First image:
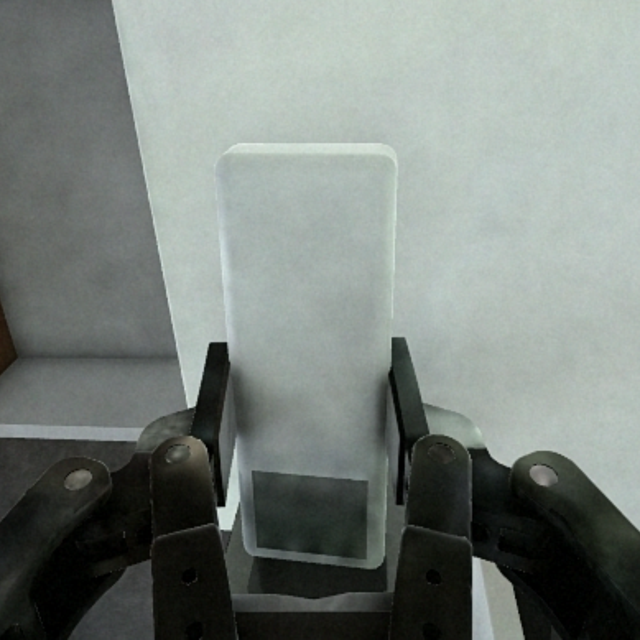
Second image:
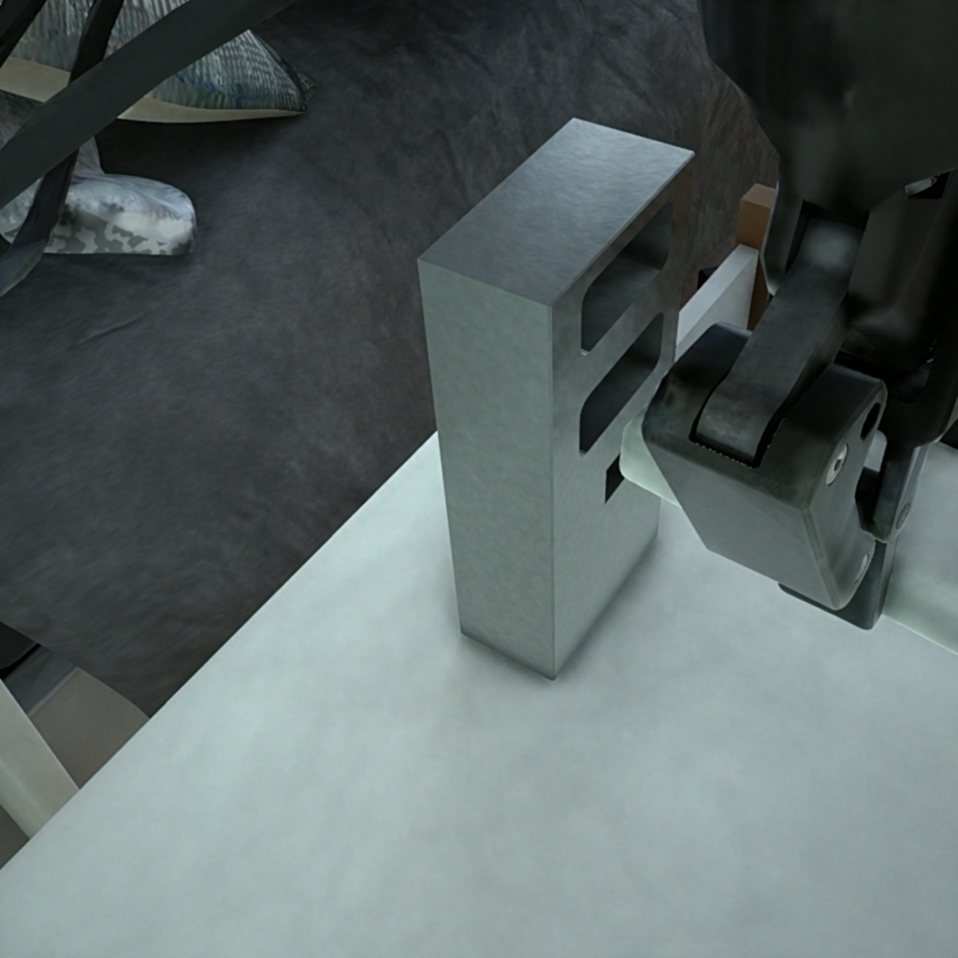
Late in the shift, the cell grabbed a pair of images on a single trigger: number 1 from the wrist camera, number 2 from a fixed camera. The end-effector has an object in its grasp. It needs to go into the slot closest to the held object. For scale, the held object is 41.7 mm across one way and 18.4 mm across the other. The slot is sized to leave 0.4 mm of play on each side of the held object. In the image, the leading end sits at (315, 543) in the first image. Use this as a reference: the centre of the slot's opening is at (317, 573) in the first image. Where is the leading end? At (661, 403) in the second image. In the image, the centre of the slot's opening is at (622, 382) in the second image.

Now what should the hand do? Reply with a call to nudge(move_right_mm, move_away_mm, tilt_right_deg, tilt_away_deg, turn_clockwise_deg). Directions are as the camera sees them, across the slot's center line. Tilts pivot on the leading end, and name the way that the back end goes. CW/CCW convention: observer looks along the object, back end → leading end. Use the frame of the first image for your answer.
nudge(-0.4, -1.7, -5, -1, -1)
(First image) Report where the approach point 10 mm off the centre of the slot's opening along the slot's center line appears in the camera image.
(314, 550)
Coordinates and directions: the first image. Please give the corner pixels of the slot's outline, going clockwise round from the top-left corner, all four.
(256, 544), (387, 549), (387, 606), (244, 599)
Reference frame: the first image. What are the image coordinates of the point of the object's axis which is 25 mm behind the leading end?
(313, 477)
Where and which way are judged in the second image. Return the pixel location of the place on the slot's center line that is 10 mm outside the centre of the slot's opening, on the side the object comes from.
(658, 396)
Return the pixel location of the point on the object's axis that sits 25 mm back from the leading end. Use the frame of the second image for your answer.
(752, 448)
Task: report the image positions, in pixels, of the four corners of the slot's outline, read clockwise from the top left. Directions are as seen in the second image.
(664, 304), (660, 362), (578, 462), (579, 405)
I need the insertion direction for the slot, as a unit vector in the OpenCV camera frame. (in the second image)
[-0.83, -0.38, 0.41]
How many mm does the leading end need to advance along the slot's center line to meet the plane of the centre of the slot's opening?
11 mm
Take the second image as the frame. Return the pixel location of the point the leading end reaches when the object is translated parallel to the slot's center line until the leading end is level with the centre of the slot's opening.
(622, 388)
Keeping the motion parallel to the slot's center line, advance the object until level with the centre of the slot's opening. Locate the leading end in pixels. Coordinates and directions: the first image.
(318, 568)
